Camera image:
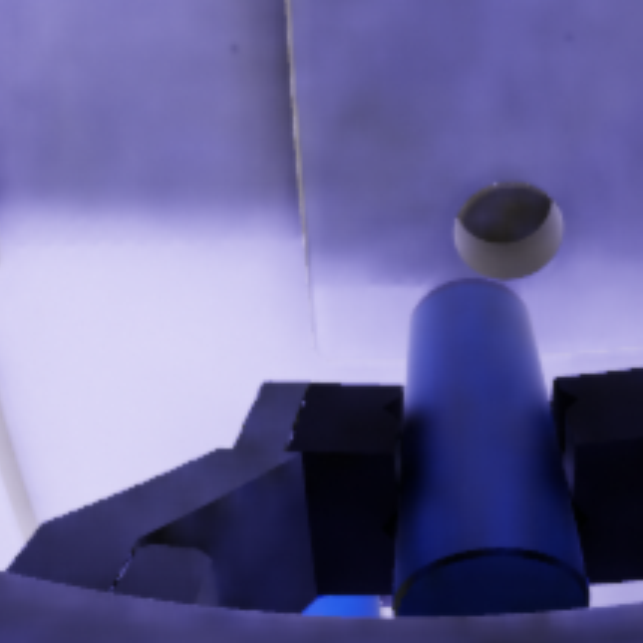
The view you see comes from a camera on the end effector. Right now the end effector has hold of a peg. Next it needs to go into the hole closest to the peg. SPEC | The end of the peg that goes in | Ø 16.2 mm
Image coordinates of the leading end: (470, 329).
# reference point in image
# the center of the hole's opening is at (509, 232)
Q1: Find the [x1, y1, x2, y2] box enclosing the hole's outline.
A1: [454, 183, 563, 279]

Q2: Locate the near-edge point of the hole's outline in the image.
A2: (503, 182)

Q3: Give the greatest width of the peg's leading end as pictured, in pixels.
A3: 124 px

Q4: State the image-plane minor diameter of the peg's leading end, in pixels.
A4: 102 px

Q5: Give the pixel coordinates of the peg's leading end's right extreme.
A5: (532, 321)

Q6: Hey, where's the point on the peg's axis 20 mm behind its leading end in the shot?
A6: (476, 417)

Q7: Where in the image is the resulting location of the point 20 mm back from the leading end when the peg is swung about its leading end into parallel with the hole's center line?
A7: (475, 418)

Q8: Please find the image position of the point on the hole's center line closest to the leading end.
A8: (521, 303)

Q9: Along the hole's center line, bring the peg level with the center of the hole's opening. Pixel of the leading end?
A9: (466, 255)

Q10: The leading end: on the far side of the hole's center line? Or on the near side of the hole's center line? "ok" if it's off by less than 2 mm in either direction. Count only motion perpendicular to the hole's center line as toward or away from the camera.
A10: far side

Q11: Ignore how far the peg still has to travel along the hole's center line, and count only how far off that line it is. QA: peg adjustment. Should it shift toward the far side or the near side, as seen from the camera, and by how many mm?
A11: Near side, 3 mm
